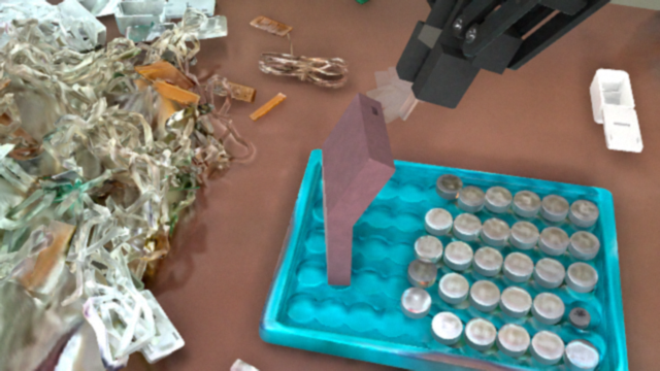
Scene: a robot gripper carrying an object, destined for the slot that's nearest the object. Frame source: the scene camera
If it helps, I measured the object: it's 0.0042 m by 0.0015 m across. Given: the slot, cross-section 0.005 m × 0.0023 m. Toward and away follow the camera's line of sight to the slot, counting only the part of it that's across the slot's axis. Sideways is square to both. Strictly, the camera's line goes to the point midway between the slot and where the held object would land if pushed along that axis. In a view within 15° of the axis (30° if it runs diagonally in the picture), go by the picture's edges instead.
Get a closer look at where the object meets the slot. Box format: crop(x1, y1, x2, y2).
crop(340, 60, 450, 170)
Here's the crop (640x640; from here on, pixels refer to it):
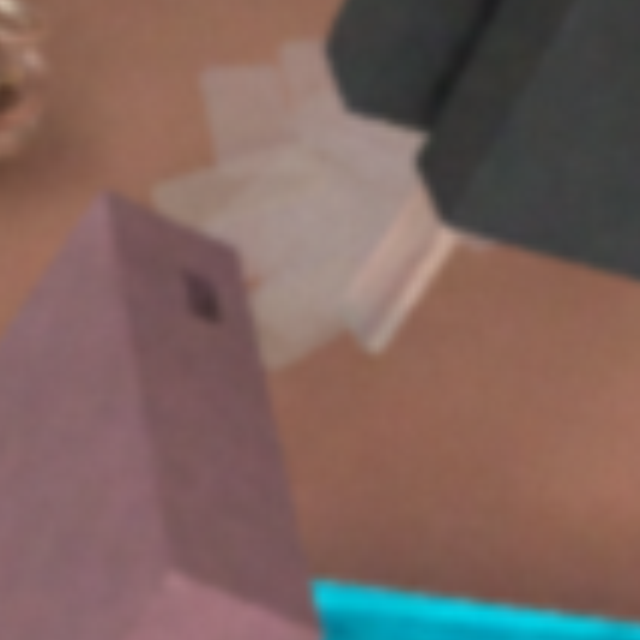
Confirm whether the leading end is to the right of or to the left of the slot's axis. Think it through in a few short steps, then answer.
Leading end at (357, 331), slot at (202, 297)
Gap along the axis ≈ 3.8 mm
Pushed straight in, it lands at (323, 378)
Its miss has a component of 145.6 px to the right
Scale that way ≈ 16.39 px/mm
Offset = 145.6 / 16.39 = 8.9 mm
Answer: Right
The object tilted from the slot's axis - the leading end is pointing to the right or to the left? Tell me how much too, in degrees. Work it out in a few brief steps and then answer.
Leading end at (357, 331)
10 mm back along its center line: (445, 202)
If it were straight, that would be at (451, 205)
The difference has a component of 7.0 px to the left
At about 16.93 px/mm, that's 7.0 / 16.93 = 0.4 mm
Its back end leans asin(0.4 / 10) = 2° that way, so its leading end points to the right
Answer: Right, 2°
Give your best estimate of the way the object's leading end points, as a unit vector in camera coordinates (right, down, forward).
[-0.45, 0.71, 0.54]
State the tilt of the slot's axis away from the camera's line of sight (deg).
66°
